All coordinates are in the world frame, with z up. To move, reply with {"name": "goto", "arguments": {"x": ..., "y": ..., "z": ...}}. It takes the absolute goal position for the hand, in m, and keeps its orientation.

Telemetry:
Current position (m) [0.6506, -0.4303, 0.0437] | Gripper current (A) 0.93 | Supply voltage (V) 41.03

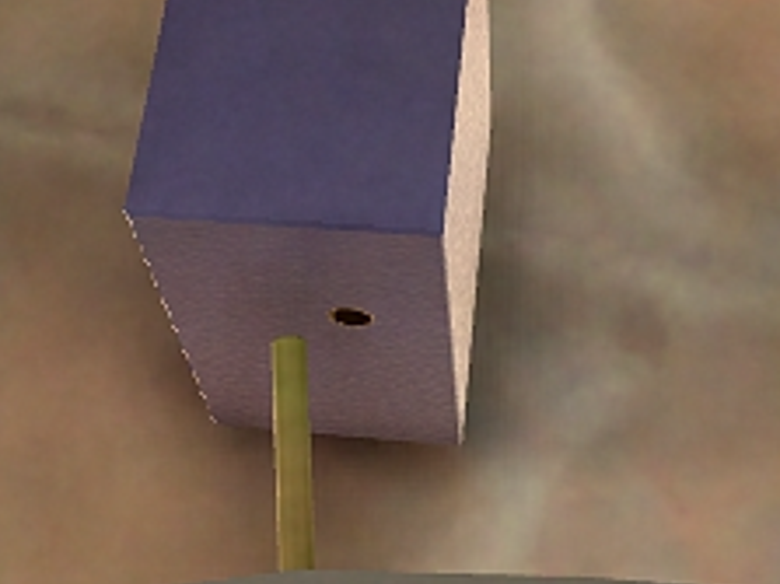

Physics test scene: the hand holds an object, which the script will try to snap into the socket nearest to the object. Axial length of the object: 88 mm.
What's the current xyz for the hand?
[0.6506, -0.4303, 0.0437]
